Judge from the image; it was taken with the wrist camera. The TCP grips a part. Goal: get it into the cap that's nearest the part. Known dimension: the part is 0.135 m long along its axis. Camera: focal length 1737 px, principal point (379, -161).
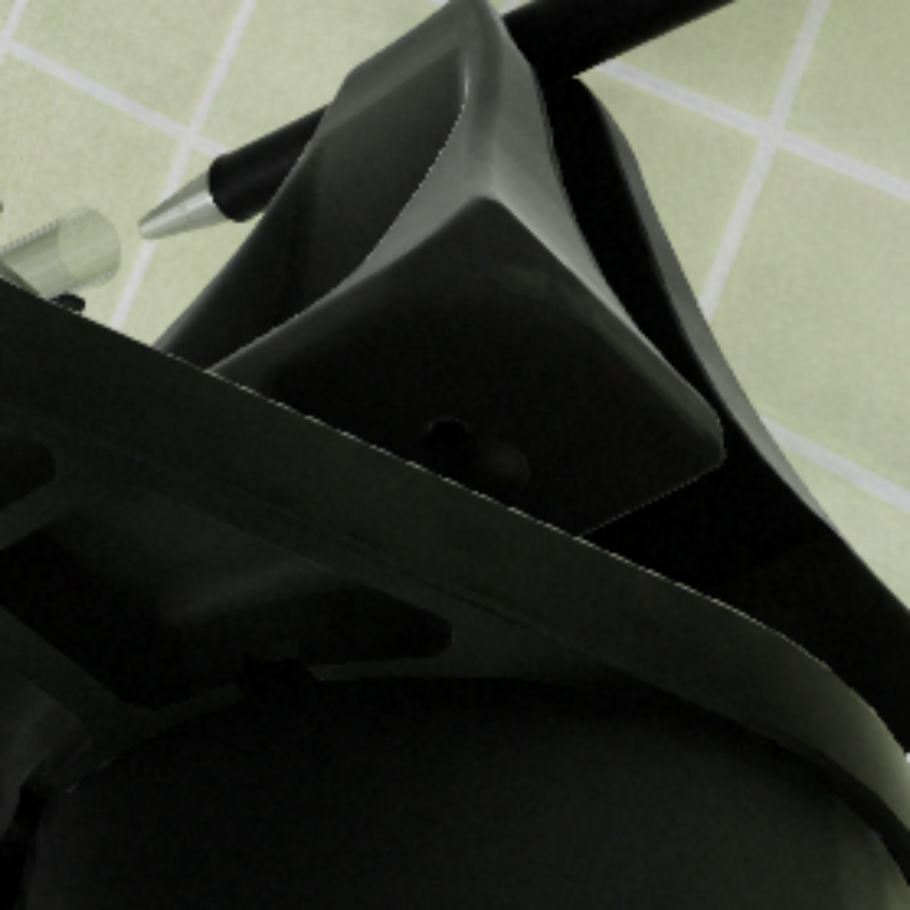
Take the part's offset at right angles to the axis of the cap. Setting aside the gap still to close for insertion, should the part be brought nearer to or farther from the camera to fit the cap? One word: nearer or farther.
nearer

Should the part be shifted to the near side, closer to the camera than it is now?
Yes

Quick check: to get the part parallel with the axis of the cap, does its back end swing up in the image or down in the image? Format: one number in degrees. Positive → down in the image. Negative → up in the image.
0

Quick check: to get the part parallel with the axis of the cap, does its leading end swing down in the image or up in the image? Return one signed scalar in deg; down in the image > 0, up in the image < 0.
0

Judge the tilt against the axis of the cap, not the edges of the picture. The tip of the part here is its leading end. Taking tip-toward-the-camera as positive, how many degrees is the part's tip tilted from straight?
5 degrees

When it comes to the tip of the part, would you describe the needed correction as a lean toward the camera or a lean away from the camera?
Away

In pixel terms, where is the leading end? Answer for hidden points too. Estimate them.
(146, 229)

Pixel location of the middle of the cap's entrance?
(89, 246)

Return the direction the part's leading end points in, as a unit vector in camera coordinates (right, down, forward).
[-0.74, 0.43, 0.52]

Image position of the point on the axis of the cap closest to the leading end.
(96, 243)

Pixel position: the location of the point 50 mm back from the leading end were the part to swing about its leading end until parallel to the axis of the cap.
(432, 97)

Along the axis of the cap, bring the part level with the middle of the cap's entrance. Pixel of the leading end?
(139, 232)
